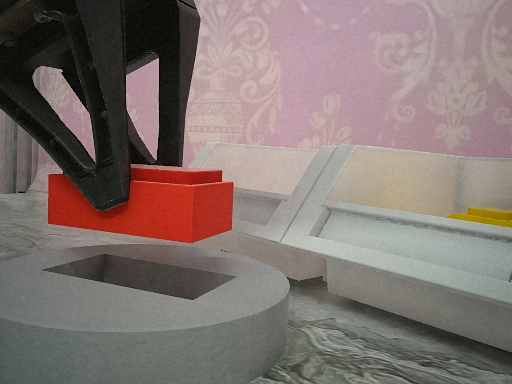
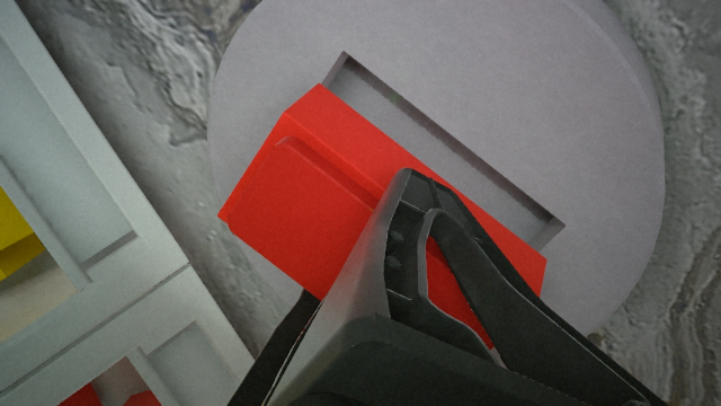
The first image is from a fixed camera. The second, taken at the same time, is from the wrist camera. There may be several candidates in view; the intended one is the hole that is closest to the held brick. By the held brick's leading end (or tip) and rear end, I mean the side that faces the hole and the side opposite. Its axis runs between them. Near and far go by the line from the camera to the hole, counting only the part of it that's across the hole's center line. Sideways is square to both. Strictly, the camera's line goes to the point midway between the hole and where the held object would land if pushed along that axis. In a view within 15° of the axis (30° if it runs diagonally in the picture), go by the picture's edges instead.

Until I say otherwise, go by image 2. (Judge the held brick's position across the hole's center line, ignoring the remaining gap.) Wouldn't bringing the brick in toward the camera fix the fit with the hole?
No
